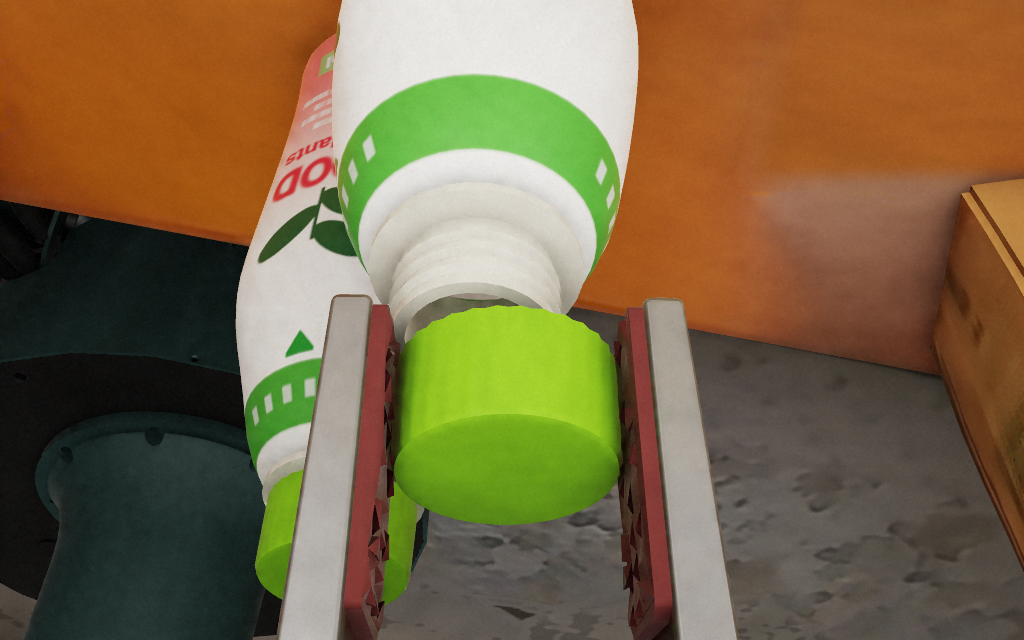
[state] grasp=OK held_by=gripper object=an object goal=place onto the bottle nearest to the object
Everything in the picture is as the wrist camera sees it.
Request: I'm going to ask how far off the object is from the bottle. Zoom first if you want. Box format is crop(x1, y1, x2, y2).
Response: crop(350, 140, 800, 590)
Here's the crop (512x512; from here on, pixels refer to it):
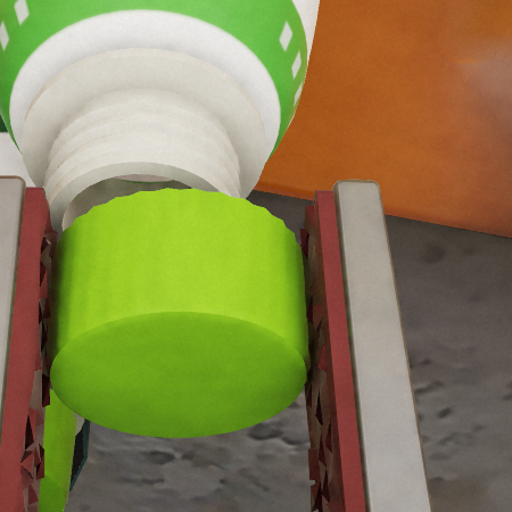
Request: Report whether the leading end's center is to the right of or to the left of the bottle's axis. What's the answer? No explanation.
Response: Right
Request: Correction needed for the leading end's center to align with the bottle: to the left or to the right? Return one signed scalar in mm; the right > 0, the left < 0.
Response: -4.8
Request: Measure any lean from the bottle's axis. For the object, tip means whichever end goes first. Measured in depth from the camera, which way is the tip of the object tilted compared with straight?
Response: Toward the camera
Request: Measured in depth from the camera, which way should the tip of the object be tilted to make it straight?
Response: Away from the camera
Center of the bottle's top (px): [141, 230]
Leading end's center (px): [177, 267]
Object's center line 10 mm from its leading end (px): [178, 336]
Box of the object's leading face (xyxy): [52, 188, 302, 333]
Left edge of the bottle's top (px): [44, 228]
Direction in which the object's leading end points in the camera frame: [-0.01, -0.78, 0.63]
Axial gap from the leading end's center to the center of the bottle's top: 6.5 mm
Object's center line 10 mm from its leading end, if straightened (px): [177, 331]
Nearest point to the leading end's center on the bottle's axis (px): [139, 268]
